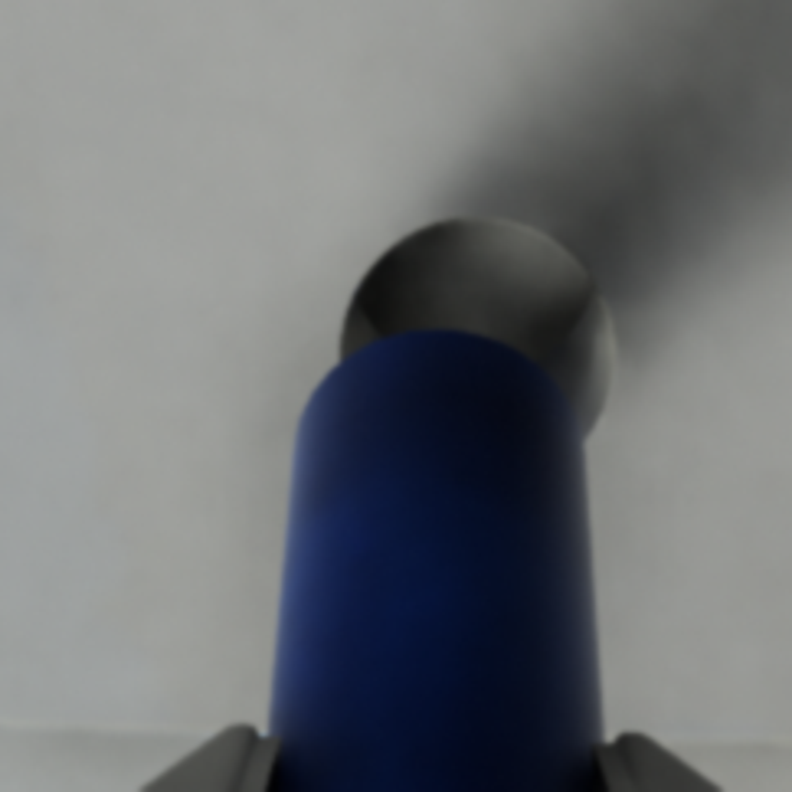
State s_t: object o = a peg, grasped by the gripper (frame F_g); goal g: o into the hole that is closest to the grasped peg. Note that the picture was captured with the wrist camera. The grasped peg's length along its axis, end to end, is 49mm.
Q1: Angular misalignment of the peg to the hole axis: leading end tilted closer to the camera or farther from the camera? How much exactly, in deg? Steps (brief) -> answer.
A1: If it were straight, the peg would be seen about 31° from end-on
It's seen about 30° from end-on
Its back end leans 31 - 30 = 1° closer to the camera, so its leading end points farther from the camera
So: farther, 1 deg
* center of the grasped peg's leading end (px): (439, 455)
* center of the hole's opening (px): (472, 356)
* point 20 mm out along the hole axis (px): (472, 555)
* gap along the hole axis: 10.2 mm
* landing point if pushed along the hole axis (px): (441, 359)
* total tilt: 0 deg
